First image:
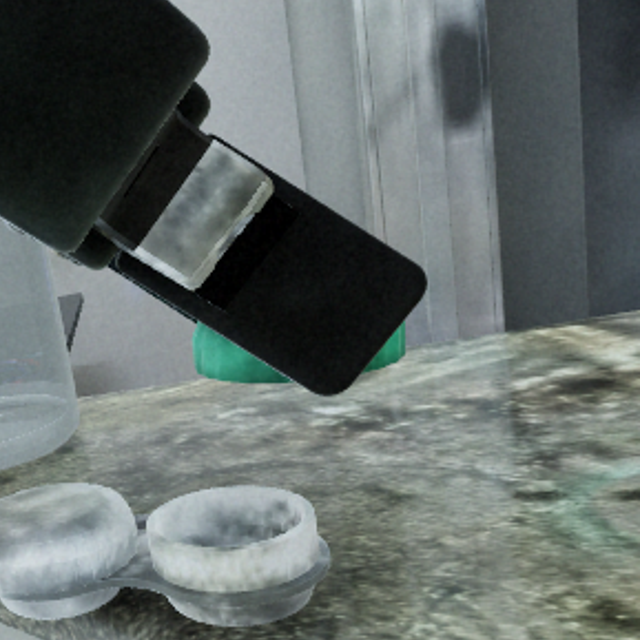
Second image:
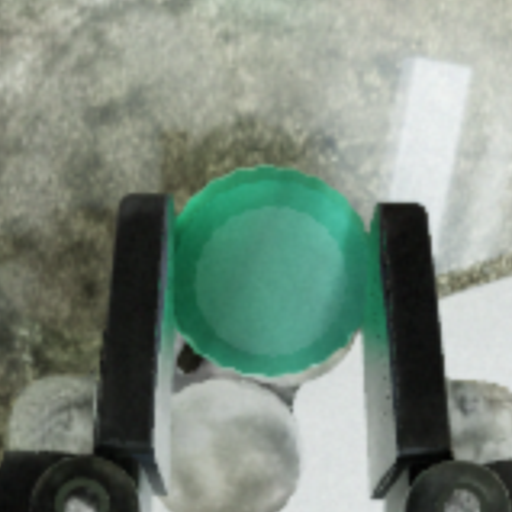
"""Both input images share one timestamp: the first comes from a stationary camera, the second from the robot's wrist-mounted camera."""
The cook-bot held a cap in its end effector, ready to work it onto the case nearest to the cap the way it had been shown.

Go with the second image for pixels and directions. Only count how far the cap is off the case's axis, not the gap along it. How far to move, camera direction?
16.4 mm away from the camera.
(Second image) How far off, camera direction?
16.4 mm too close to the camera.
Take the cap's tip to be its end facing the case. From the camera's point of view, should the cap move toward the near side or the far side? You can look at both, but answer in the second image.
Toward the far side.
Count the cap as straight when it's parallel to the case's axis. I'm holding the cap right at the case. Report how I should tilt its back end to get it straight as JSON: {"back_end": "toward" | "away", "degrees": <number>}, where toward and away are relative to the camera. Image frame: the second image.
{"back_end": "away", "degrees": 3}
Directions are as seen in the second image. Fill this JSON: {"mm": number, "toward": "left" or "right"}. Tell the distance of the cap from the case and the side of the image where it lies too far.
{"mm": 1.3, "toward": "left"}
